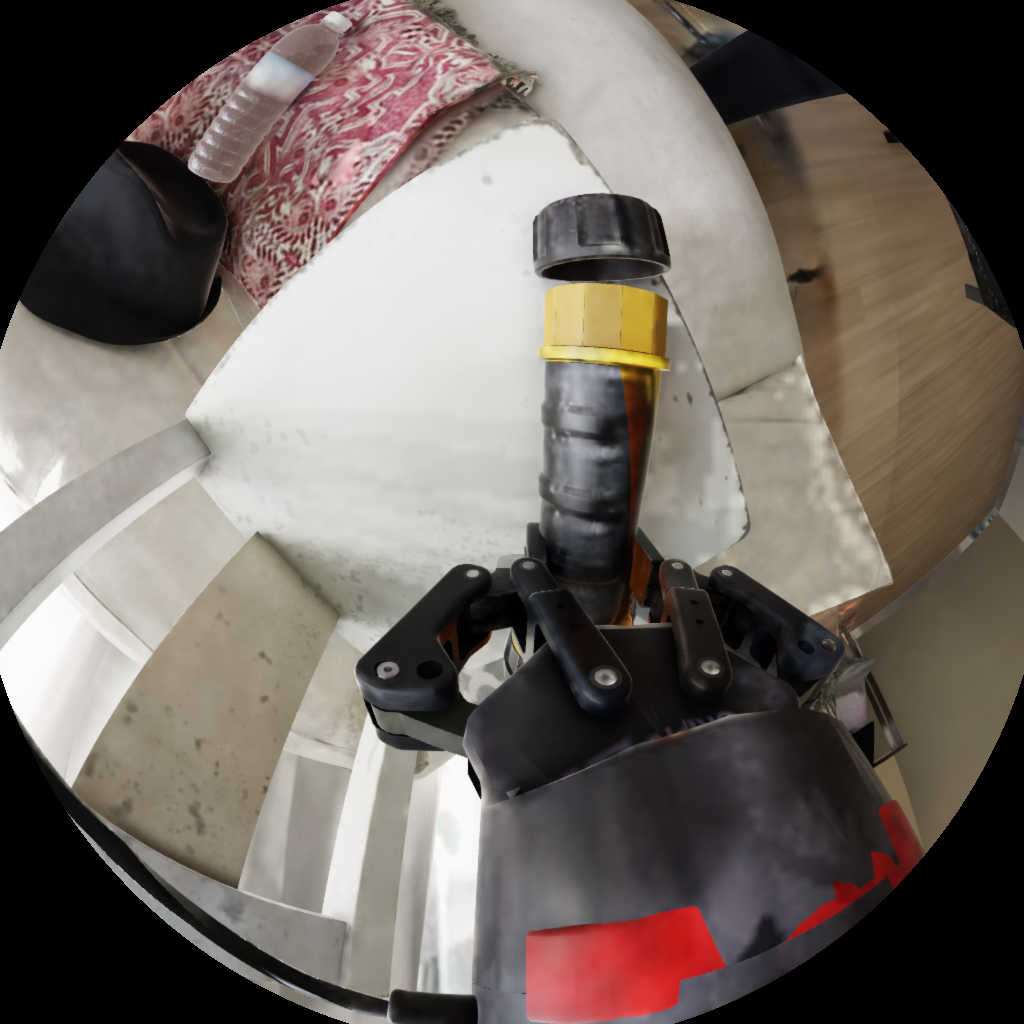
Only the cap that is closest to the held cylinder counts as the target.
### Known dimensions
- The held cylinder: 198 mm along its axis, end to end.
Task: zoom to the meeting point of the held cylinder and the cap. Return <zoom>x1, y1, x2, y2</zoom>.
<zoom>360, 100, 950, 690</zoom>
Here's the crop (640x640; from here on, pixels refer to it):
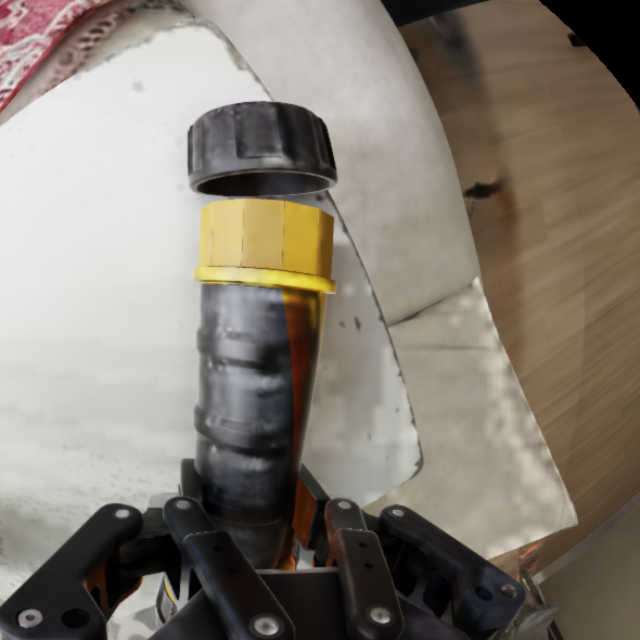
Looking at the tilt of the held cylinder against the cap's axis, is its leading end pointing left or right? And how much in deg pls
6° right
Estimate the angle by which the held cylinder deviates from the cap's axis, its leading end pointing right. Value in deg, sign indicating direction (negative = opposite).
6
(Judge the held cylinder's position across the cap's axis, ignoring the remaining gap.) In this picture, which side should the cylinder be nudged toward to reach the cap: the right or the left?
It should be nudged toward the left.
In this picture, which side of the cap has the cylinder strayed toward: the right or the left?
It has strayed toward the right.
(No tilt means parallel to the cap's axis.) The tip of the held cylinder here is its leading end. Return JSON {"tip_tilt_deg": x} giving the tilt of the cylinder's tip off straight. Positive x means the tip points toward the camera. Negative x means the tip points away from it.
{"tip_tilt_deg": -5}
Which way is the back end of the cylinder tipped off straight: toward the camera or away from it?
The back end is tipped toward the camera.
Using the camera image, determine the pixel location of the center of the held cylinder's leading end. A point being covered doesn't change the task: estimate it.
(268, 213)
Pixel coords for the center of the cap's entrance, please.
(263, 185)
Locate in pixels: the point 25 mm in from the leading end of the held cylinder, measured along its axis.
(264, 282)
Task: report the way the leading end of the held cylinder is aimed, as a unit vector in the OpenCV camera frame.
[0.03, -0.92, -0.38]
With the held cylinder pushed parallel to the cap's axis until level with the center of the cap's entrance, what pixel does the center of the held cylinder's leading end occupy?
(265, 184)
